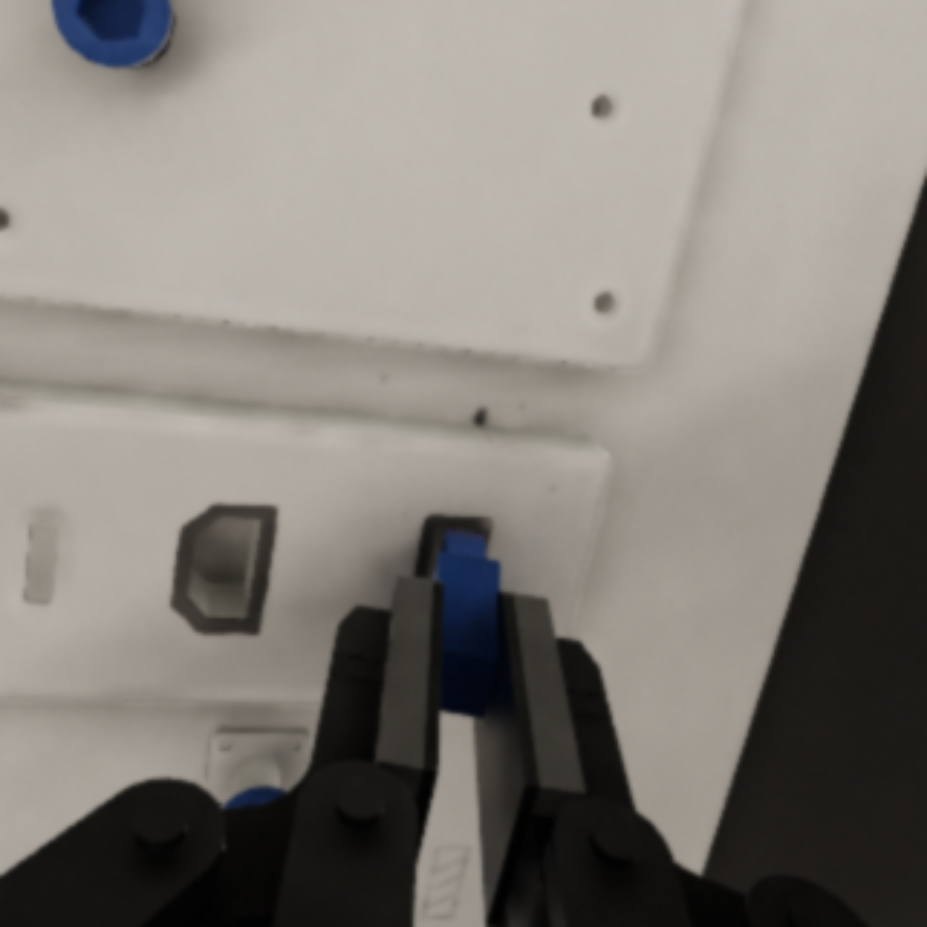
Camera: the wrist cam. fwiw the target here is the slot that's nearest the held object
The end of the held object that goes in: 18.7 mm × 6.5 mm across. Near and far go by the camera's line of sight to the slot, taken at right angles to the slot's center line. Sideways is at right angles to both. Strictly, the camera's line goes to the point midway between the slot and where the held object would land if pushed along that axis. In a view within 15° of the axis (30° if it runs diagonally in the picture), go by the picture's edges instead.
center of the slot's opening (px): [446, 580]
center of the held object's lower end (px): [455, 582]
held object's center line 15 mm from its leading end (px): [457, 636]
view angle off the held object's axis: 31°
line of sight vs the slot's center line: 34°
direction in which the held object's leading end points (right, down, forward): [0.02, -0.30, 0.96]
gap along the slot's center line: 3.9 mm
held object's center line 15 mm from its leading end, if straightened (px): [480, 634]
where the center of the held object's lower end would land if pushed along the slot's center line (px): [449, 569]
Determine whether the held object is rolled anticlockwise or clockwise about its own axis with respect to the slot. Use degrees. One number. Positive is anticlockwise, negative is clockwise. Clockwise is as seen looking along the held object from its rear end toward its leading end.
+1
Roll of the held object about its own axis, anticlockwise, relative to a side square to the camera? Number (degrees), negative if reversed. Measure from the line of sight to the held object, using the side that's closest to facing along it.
-13
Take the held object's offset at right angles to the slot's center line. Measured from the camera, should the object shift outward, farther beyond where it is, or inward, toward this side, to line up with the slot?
Outward
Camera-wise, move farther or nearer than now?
Farther
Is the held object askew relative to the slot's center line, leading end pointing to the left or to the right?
right
